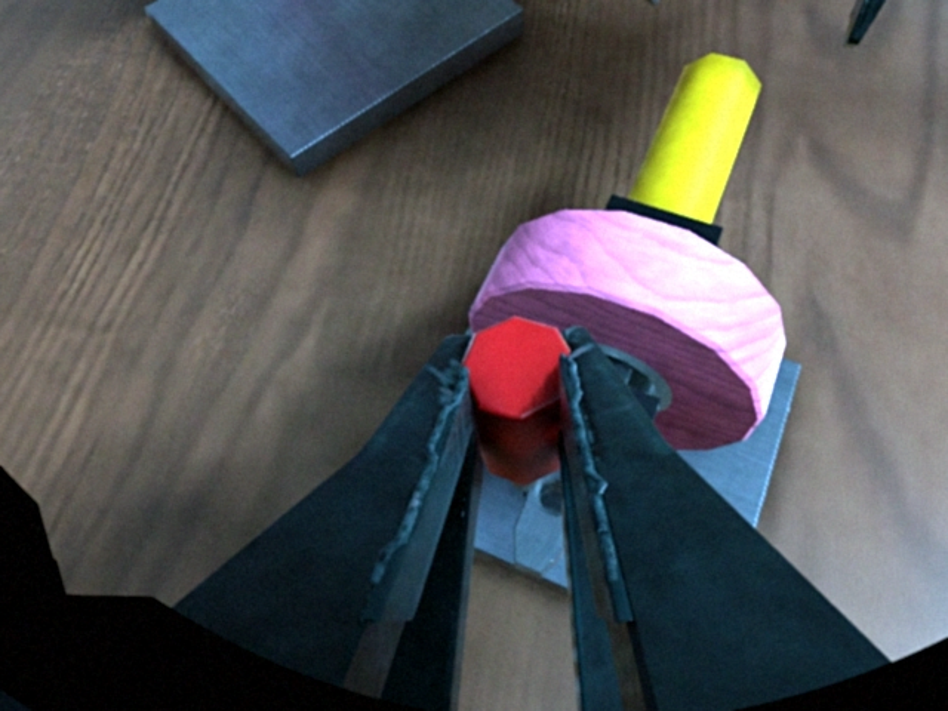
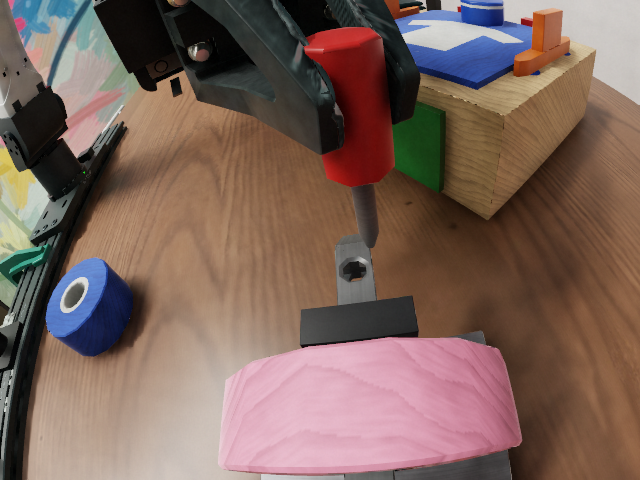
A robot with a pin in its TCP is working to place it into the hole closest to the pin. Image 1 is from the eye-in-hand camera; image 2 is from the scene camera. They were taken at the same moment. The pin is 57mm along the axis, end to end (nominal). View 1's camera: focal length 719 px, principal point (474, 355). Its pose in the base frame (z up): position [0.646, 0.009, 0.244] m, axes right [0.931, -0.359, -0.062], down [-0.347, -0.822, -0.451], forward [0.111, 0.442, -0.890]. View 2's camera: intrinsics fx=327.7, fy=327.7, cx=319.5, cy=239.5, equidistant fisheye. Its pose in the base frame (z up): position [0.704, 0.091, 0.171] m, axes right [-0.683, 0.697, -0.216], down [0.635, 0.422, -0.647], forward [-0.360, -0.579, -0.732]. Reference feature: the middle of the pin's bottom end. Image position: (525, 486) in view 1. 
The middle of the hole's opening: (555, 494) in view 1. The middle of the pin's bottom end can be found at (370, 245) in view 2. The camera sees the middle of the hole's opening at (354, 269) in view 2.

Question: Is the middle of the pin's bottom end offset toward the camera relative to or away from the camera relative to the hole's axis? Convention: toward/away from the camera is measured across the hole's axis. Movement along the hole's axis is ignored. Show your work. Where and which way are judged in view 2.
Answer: View 2: lower end at (370, 245), hole at (354, 269)
View 1: lower end at (525, 486), hole at (555, 494)
Let g be the gap along the axis, d the offset away from view 2's camera, and s the offset to the right in view 2
s ≈ 6.0 mm
In view 2 it looks 5.4 mm out along the axis: 0.59 g + 0.8 d - 0.04 s = 5.4
In view 1 it looks 0.7 mm out along the axis: 0.28 g - 0.95 d + 0.17 s = 0.7
Solving: g = 6.5 mm, d = 2.3 mm
Answer: Away

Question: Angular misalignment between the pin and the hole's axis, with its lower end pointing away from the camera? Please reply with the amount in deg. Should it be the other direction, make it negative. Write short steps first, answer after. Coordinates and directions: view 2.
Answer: Lower end at (370, 245)
50 mm back along its center line: (343, 70)
If it were straight, that would be at (338, 72)
The difference has a component of 1.0 px away from the camera
At about 1.75 px/mm, that's 1.0 / 1.75 = 0.6 mm
Its back end leans asin(0.6 / 50) = 1° that way, so its lower end points toward the camera
Answer: -1

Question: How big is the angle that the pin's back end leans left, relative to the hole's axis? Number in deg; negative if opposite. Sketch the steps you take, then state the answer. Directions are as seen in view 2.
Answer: Lower end at (370, 245)
50 mm back along its center line: (343, 70)
If it were straight, that would be at (338, 72)
The difference has a component of 4.7 px right
At about 5.39 px/mm, that's 4.7 / 5.39 = 0.9 mm
Its back end leans asin(0.9 / 50) = 1° that way, so its lower end points left
Answer: -1
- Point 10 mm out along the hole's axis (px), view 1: (557, 480)
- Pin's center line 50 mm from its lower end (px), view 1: (518, 386)
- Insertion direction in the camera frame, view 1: [0.06, 0.45, 0.89]
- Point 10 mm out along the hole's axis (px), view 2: (349, 247)
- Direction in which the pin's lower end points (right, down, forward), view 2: [0.20, 0.66, 0.73]
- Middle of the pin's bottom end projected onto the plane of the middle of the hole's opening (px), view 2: (372, 259)
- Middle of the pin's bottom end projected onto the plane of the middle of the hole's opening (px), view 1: (525, 494)

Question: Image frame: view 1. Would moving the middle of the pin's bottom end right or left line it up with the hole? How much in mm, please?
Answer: Right, 6.3 mm

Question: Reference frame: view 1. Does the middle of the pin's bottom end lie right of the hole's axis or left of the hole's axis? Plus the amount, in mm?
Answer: Left, 6.3 mm
